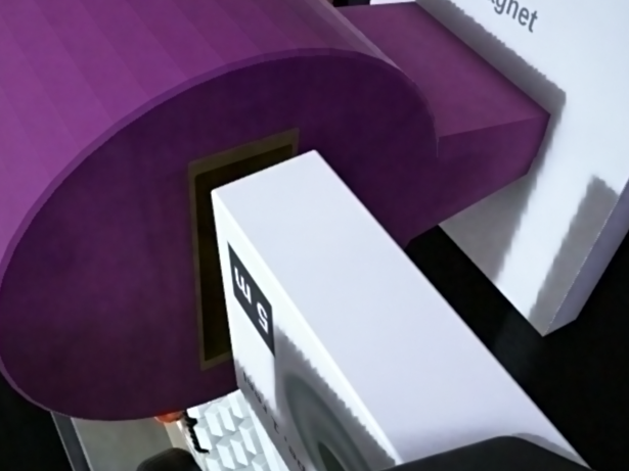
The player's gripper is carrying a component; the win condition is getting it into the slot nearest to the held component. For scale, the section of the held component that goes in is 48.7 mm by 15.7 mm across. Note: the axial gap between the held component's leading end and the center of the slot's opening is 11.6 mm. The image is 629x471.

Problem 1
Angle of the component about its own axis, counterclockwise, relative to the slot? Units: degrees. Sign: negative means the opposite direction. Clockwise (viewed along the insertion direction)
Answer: 4

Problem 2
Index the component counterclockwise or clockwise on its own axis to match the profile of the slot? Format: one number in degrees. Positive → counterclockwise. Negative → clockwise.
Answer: -4

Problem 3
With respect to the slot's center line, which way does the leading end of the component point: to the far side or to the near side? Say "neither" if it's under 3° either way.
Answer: neither

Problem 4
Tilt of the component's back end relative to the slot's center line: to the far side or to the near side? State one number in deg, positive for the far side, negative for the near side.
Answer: -1

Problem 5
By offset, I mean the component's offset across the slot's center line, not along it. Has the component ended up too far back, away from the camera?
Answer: No

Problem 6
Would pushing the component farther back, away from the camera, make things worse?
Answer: No

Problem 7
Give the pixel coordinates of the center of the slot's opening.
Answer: [242, 265]

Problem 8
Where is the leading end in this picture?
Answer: [269, 281]

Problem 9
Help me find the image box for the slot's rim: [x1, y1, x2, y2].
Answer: [194, 142, 292, 362]

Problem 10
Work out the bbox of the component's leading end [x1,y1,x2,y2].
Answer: [209, 147, 315, 383]

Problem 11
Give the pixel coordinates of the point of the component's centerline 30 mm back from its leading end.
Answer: [378, 439]

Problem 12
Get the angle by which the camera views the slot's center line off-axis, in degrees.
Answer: 56°

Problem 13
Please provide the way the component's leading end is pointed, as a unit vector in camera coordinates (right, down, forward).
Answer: [-0.50, -0.66, 0.55]

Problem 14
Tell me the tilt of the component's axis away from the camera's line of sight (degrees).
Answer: 57°

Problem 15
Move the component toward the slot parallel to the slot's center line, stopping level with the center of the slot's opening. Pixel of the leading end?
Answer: [234, 232]
